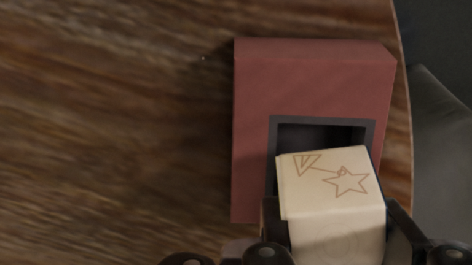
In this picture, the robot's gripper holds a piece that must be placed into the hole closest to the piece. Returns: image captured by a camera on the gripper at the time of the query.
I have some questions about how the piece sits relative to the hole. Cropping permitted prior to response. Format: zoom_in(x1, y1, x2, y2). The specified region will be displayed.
zoom_in(250, 55, 460, 265)
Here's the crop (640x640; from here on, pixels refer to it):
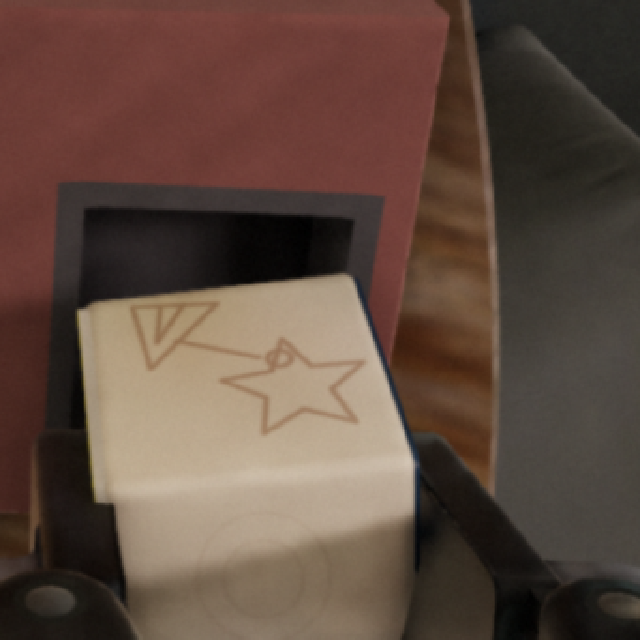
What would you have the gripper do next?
Swing the piece's back end 4° right and 10° towards the camera, pivoting on its leading end. Roll it 12° clockwise, as seen from its back end. Move the piece 0.2 cm towards the camera. Then guide it straight in.
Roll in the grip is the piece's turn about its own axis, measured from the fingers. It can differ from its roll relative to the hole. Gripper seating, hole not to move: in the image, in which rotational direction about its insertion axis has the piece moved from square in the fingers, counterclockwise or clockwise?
Counterclockwise
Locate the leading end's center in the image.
(224, 381)
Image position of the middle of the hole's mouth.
(207, 327)
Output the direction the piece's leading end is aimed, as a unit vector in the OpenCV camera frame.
[0.01, -0.61, 0.79]
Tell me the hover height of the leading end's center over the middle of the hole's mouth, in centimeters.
1.0 cm
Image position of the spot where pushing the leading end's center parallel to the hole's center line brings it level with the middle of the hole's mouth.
(212, 338)
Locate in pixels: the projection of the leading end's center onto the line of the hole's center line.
(219, 369)
